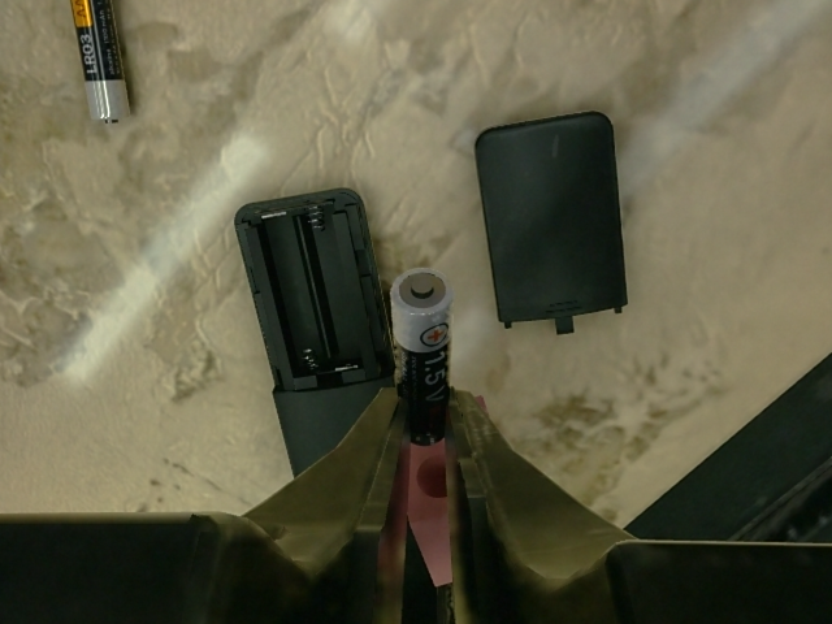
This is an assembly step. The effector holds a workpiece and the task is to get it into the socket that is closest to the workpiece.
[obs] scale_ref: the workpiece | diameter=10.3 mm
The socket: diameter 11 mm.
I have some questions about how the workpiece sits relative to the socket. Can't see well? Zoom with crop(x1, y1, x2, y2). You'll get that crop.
crop(350, 340, 580, 570)
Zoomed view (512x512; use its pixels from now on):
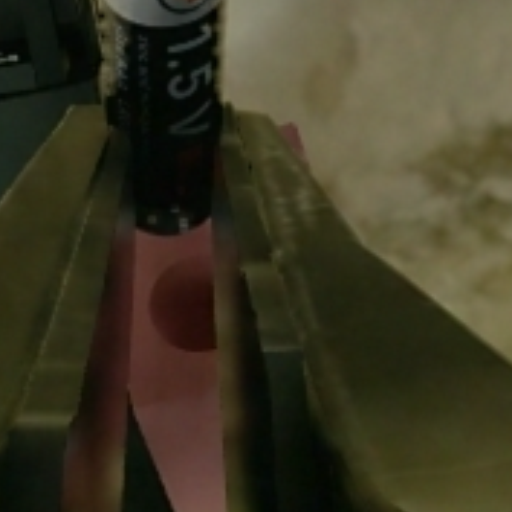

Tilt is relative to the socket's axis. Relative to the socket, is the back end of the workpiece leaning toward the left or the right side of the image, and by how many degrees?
Toward the right side, 8 degrees

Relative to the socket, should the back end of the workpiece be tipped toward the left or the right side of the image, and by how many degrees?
Toward the left side, 8 degrees

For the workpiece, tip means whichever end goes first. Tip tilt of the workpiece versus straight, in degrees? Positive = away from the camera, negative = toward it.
+3°

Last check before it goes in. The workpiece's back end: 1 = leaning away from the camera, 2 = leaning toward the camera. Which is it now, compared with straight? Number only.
2

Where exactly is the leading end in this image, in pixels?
[165, 189]

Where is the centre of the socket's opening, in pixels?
[200, 302]

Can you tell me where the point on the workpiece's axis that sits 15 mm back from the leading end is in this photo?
[164, 100]

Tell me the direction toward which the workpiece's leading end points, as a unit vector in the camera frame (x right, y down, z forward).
[0.02, 0.63, 0.78]

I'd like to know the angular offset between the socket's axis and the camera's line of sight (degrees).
28

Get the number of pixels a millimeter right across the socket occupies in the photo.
9.6

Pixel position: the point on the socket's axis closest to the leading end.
[166, 187]

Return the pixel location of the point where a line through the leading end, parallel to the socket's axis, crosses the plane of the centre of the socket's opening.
[200, 304]

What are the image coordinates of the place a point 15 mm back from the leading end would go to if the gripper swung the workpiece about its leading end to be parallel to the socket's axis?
[138, 99]
